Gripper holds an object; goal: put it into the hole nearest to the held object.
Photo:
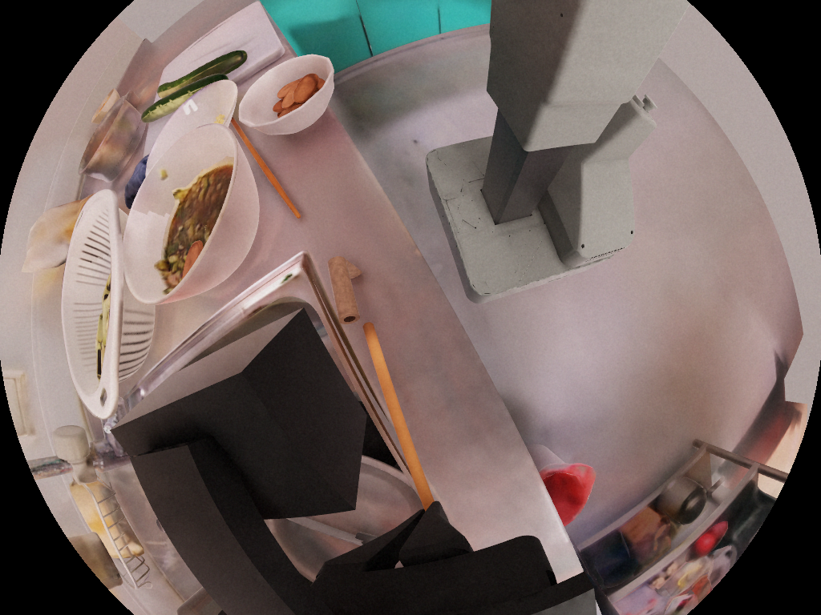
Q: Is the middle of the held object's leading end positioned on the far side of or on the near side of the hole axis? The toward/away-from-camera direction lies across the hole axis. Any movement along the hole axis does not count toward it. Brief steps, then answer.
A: Leading end at [367, 324], hole at [349, 319]
Gap along the axis ≈ 7.8 mm
Pushed straight in, it lands at [364, 313]
Its miss has a component of 1.9 px to the near side
Scale that way ≈ 0.72 px/mm
Offset = 1.9 / 0.72 = 2.6 mm
=> Near side
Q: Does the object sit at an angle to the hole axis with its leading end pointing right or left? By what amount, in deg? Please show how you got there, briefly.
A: Leading end at [367, 324]
50 mm back along its center line: [391, 401]
If it were straight, that would be at [390, 401]
The difference has a component of 1.9 px right
At about 1.77 px/mm, that's 1.9 / 1.77 = 1.1 mm
Its back end leans asin(1.1 / 50) = 1° that way, so its leading end points left
=> Left, 1 deg
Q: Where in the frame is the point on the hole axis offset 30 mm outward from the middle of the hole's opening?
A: [360, 362]
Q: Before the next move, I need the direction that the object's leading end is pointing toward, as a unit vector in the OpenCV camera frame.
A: [-0.32, -0.85, 0.42]
